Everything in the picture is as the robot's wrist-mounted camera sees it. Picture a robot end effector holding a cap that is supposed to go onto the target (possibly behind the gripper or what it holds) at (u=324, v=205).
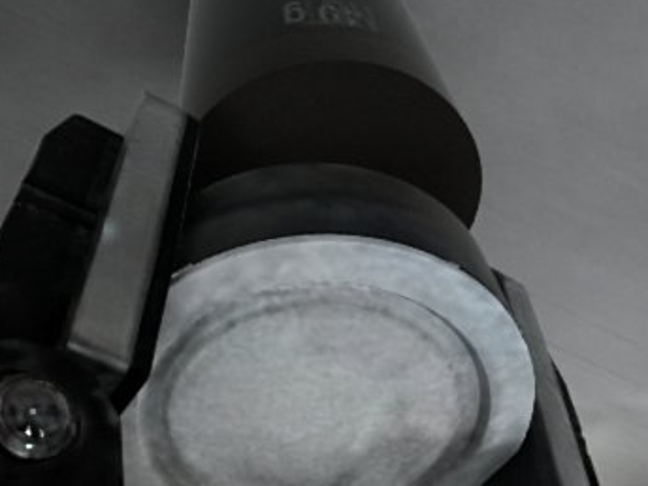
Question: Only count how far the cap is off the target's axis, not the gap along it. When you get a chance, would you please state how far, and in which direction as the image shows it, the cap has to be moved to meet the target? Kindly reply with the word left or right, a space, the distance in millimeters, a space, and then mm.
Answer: right 5 mm
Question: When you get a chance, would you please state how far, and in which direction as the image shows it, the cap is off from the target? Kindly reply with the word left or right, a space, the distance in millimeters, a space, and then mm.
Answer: left 5 mm
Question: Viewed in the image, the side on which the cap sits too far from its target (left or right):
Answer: Left
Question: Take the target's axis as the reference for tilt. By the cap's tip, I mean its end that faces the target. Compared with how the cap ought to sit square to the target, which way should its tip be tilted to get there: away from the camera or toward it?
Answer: Toward it
